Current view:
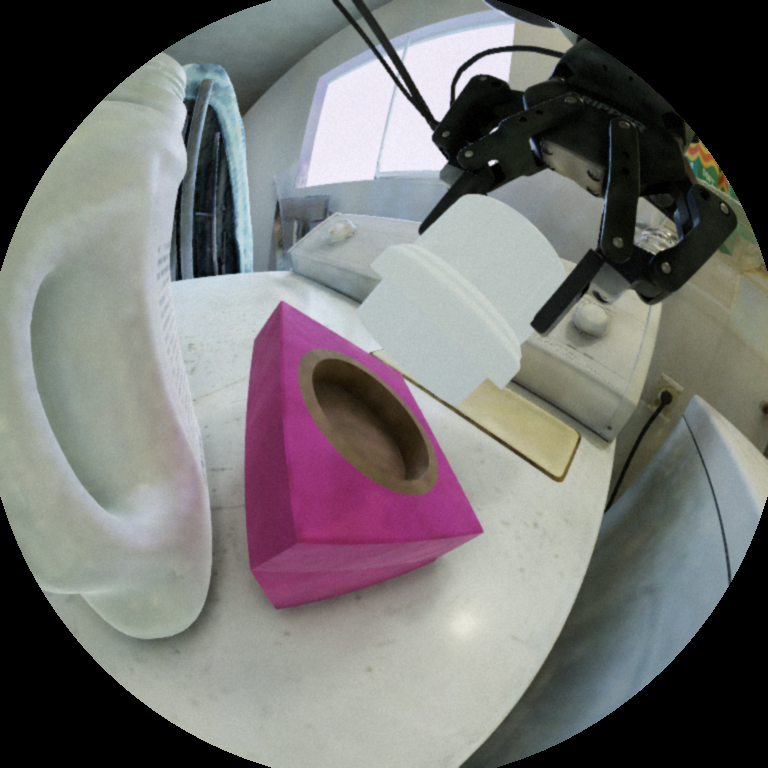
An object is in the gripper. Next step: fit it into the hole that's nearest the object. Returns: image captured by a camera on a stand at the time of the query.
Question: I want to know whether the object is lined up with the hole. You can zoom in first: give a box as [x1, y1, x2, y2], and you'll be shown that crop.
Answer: [220, 180, 560, 520]
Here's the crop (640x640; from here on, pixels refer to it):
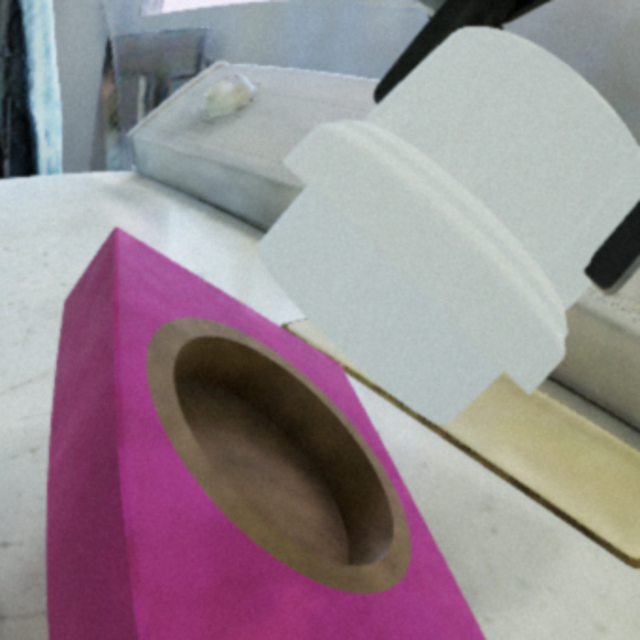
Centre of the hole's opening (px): x=294, y=440
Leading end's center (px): x=357, y=329
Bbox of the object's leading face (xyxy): [256, 243, 448, 425]
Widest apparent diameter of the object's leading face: 261 px
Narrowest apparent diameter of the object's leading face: 44 px
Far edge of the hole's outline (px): x=326, y=404
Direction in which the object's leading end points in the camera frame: [-0.66, 0.69, 0.30]
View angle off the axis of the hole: 66°
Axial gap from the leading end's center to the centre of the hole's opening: 23 mm
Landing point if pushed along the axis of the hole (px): x=289, y=396
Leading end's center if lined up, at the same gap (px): x=372, y=367
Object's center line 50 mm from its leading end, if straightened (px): x=517, y=172

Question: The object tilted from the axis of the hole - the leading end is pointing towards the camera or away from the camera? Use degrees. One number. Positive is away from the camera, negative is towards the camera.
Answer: -2

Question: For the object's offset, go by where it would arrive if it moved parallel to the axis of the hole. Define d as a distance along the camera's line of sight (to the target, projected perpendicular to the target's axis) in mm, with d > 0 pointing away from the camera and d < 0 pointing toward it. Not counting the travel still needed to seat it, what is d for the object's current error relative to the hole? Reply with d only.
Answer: 15

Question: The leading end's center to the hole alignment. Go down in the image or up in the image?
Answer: Down

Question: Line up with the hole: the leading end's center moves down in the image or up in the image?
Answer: Down

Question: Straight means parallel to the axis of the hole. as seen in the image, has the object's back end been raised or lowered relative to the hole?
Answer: it's been raised.

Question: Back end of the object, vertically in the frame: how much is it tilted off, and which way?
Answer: 2°, up
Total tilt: 3°
